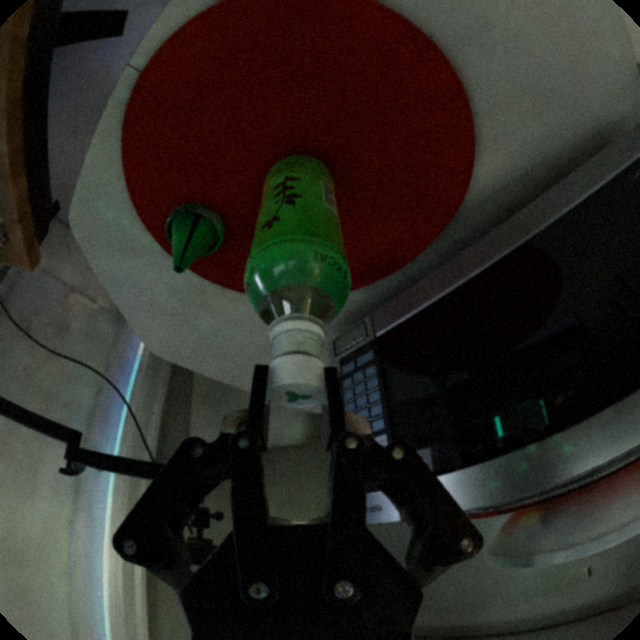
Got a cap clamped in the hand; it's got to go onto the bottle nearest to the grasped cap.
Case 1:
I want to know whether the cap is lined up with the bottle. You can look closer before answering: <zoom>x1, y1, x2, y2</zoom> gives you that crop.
<zoom>260, 340, 360, 440</zoom>
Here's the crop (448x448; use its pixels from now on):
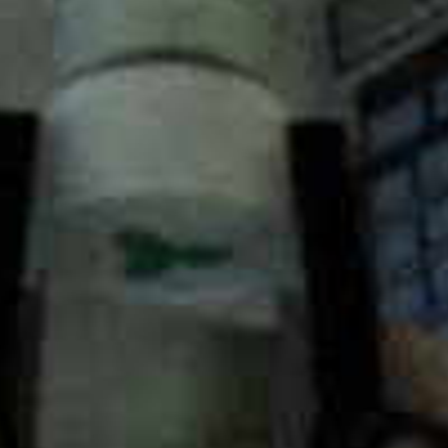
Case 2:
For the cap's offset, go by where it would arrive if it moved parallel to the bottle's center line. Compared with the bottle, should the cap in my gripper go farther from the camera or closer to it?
It should go closer to the camera.
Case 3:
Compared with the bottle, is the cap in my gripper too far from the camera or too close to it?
It's too far from the camera.
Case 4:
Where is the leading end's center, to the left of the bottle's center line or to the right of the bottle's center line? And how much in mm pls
0.2 mm left
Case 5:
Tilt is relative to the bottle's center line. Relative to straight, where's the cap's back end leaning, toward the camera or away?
It's leaning toward the camera.
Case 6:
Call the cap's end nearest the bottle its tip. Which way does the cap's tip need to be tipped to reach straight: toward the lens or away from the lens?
Toward the lens, by 2°.
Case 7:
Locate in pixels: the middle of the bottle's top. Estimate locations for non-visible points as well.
(168, 102)
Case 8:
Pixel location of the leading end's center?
(166, 129)
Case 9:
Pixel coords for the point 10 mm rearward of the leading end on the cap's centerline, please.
(165, 205)
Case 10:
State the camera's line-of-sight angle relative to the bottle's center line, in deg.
60
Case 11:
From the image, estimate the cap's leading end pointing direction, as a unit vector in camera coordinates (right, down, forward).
[-0.04, -0.77, 0.64]
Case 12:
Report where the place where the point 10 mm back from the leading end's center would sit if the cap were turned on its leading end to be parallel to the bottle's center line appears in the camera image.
(167, 206)
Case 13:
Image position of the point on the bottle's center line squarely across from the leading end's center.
(168, 116)
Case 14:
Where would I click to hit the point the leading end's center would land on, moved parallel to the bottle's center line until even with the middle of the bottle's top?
(166, 115)
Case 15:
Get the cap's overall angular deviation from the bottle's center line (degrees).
2
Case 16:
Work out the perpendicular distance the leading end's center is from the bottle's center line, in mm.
3.2
